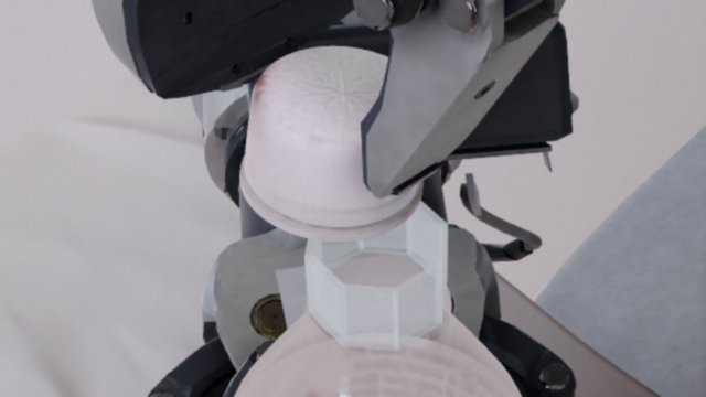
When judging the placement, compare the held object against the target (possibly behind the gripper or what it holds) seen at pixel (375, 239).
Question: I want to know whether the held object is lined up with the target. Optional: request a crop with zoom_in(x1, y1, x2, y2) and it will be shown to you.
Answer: zoom_in(150, 17, 530, 397)
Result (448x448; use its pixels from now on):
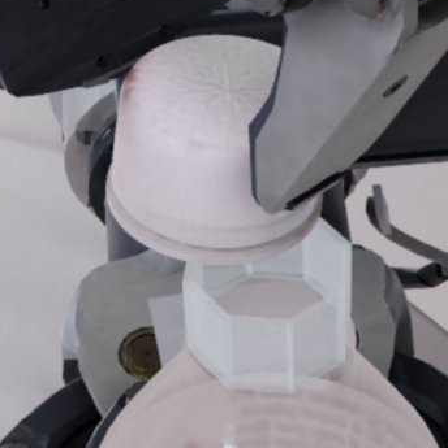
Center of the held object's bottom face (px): (214, 193)
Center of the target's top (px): (266, 262)
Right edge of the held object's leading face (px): (321, 198)
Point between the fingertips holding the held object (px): (220, 156)
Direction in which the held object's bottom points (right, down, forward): [-0.08, 0.76, 0.64]
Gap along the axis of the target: 10.1 mm
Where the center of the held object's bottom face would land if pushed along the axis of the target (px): (216, 238)
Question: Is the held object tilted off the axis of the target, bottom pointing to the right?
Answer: No
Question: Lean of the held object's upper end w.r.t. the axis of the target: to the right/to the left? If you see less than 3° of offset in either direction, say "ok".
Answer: Right
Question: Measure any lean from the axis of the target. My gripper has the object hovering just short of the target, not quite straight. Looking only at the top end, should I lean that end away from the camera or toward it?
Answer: Toward the camera.
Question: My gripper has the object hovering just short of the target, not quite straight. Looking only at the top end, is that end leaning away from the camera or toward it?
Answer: Away from the camera.
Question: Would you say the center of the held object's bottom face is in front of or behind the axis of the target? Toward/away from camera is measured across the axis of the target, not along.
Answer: Behind
